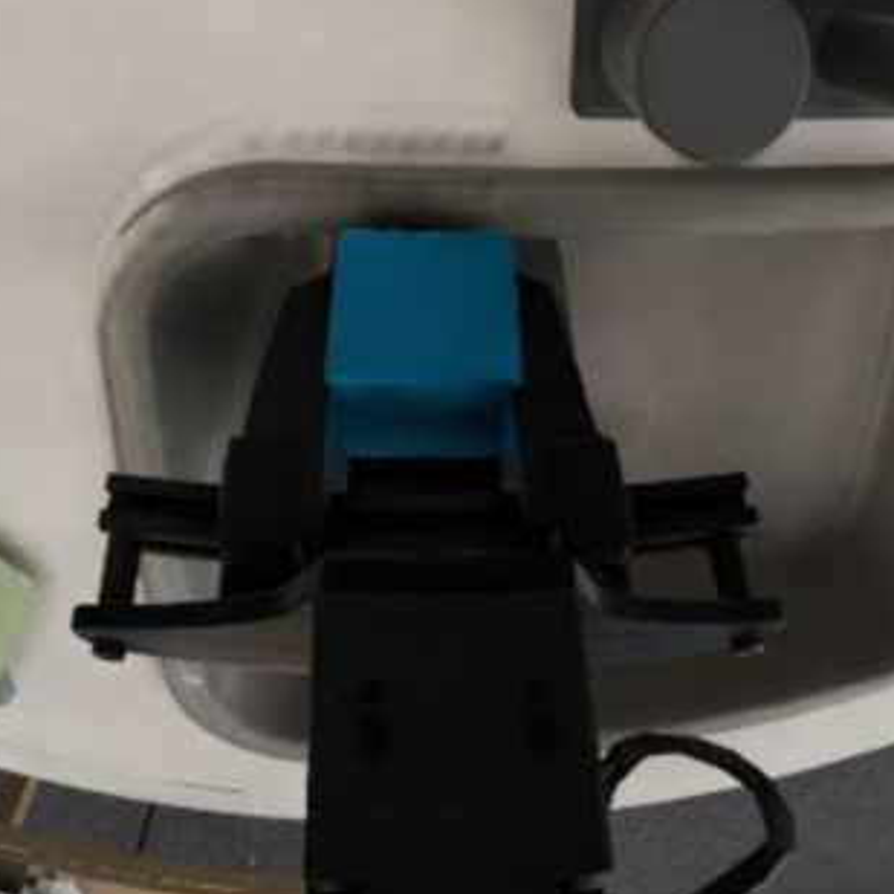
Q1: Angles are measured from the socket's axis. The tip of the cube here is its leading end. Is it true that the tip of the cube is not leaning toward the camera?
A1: Yes
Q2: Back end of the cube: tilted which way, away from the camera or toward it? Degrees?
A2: Toward the camera, 6°
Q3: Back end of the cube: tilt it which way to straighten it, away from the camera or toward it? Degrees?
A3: Away from the camera, 6°
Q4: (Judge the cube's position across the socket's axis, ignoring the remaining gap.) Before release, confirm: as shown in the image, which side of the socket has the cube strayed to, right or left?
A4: Left
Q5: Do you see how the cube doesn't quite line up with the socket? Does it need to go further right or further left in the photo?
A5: It needs to go further right.
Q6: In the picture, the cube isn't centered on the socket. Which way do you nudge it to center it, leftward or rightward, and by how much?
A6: Rightward, 6.9 mm
